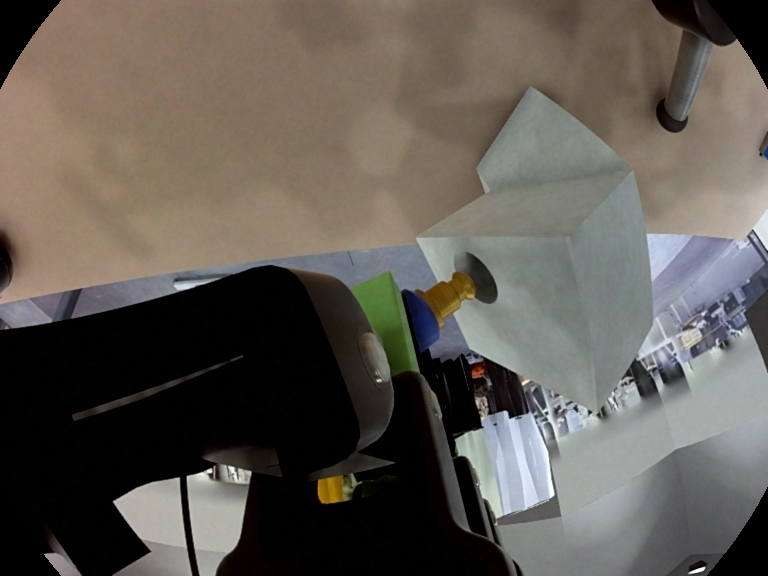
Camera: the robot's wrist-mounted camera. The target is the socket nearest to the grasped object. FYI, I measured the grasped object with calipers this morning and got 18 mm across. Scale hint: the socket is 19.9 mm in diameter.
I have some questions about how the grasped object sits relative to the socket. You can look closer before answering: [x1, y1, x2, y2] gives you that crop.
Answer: [380, 200, 540, 360]
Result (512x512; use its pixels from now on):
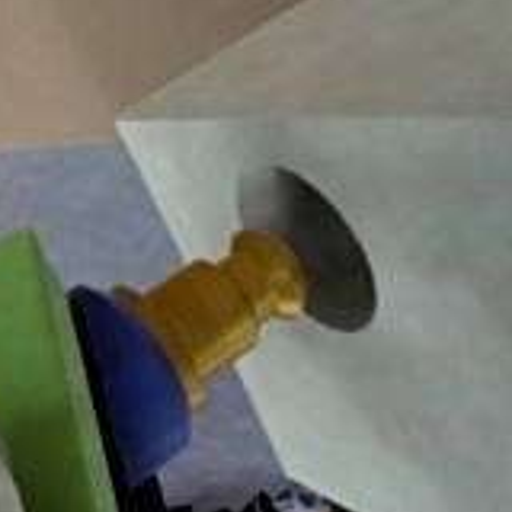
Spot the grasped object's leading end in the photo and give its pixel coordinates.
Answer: (281, 264)
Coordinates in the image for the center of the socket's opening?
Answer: (303, 250)
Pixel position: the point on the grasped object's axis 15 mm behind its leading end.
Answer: (159, 349)
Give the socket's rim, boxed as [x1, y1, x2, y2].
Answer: [236, 162, 377, 332]
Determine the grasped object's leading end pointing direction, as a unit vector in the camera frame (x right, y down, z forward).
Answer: [0.83, -0.52, 0.21]
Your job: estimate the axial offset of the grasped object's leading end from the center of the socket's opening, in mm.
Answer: 4
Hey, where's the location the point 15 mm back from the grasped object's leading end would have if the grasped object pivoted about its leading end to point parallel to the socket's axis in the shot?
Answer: (163, 353)
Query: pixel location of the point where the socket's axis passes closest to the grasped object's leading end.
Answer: (274, 272)
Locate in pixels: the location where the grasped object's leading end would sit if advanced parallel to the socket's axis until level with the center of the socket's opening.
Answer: (310, 242)
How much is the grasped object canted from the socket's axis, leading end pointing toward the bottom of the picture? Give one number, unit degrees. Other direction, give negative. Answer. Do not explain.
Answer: +2.1
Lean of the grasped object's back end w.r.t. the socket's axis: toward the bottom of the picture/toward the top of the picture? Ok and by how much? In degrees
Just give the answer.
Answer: 2.1 deg up
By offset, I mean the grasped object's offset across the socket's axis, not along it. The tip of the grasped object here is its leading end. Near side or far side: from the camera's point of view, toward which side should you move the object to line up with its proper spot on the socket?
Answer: Far side
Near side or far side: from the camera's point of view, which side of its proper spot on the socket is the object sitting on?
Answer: Near side
